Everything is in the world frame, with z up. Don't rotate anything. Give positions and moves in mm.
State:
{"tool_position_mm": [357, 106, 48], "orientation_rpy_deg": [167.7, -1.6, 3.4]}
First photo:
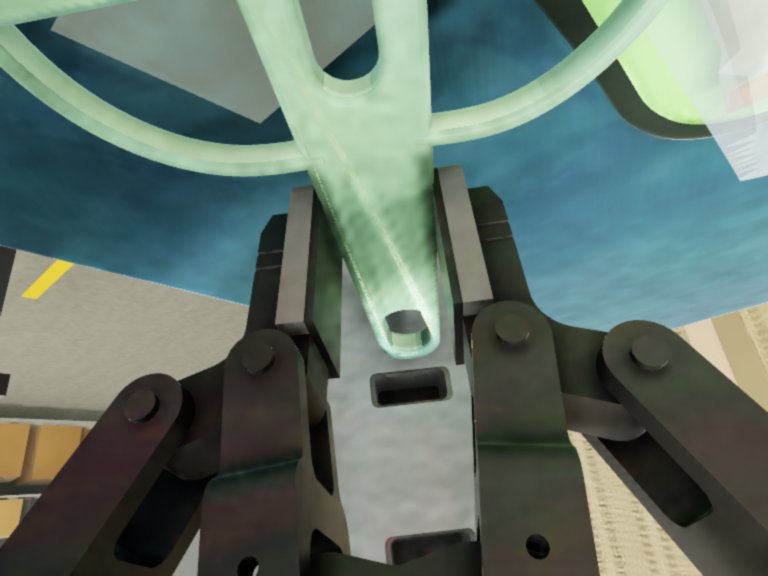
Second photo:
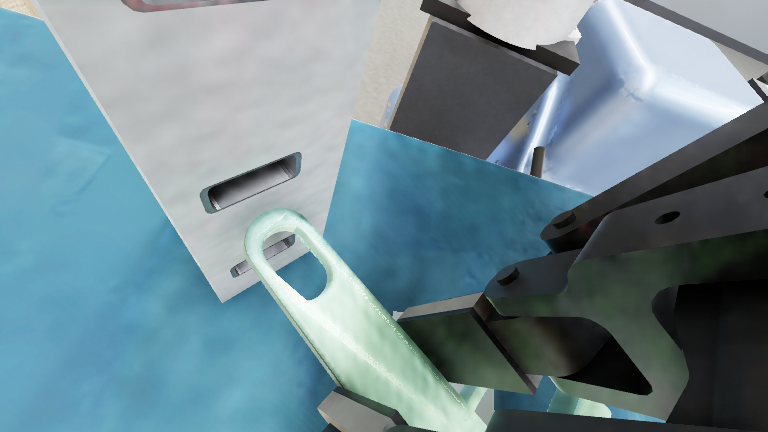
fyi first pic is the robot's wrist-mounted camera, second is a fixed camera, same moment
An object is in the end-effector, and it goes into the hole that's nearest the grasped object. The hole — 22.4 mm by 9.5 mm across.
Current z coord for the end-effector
48 mm

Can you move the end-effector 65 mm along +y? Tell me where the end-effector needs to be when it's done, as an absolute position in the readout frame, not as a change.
[357, 171, 48]
